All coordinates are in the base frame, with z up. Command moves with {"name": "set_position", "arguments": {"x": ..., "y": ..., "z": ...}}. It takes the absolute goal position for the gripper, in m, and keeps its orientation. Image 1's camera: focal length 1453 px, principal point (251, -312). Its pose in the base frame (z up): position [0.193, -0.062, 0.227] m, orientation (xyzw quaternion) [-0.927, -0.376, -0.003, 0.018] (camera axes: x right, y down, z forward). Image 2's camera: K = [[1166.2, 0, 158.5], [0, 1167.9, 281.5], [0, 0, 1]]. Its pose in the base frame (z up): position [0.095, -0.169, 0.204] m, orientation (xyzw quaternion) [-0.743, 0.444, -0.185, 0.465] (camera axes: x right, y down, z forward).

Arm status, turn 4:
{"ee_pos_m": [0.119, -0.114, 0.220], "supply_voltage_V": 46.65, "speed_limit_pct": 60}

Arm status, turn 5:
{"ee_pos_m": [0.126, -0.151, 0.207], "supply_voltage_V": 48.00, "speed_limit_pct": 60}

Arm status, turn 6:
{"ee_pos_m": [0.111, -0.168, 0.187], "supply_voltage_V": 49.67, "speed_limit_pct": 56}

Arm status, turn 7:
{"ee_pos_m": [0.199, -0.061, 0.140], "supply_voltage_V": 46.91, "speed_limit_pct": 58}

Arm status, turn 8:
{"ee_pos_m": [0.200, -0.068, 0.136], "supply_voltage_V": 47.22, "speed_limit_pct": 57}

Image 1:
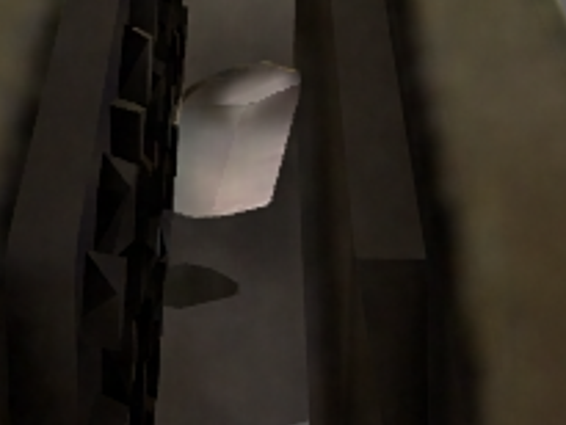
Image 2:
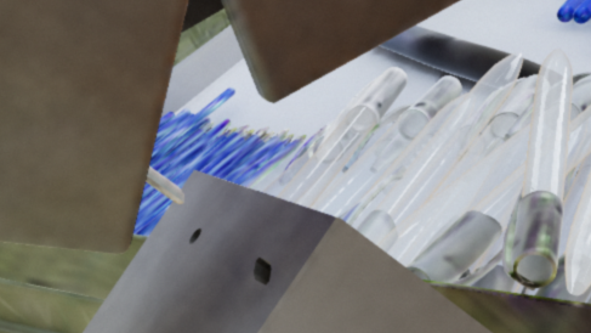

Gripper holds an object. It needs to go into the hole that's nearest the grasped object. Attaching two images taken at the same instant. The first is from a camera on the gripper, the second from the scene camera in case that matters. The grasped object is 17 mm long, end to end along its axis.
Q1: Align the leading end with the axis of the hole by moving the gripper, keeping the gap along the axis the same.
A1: {"name": "set_position", "arguments": {"x": 0.199, "y": -0.067, "z": 0.135}}
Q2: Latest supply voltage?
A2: 47.22 V
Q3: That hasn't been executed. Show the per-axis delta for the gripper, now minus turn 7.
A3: [0.001, -0.007, -0.004]
